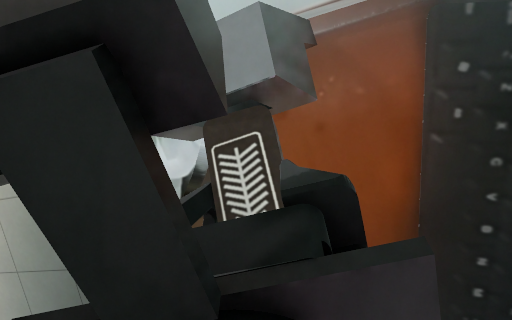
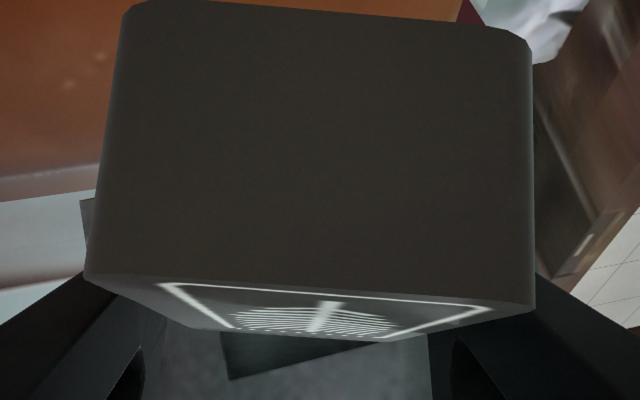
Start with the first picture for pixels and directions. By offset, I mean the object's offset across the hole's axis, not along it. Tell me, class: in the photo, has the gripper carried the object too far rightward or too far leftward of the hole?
It has carried it too far rightward.
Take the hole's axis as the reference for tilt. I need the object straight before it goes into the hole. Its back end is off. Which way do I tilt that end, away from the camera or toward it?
Away from the camera.
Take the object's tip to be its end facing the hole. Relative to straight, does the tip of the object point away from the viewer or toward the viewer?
away
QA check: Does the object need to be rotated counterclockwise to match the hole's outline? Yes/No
Yes
